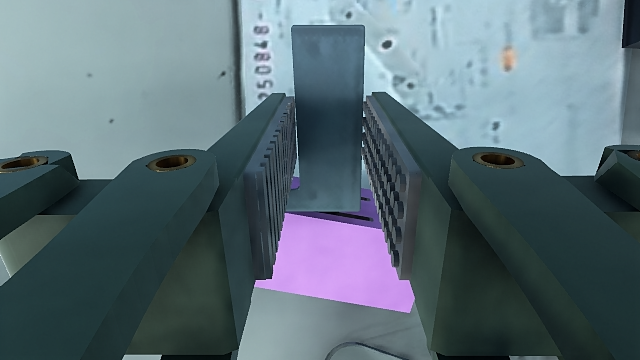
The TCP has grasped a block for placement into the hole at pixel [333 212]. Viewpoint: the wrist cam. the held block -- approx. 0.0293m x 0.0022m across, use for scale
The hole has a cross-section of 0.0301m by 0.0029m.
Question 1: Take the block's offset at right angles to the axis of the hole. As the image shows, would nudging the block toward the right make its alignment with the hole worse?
No

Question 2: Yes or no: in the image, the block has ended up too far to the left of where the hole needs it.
Yes

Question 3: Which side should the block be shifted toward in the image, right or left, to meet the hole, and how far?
Right, 4 mm

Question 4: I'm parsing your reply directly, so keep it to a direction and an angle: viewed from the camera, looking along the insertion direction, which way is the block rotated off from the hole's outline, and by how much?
counterclockwise 3°

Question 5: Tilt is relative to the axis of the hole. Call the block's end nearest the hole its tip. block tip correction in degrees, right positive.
-8

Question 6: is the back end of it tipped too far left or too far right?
left

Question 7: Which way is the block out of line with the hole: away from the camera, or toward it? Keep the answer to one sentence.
It is out of line toward the camera.
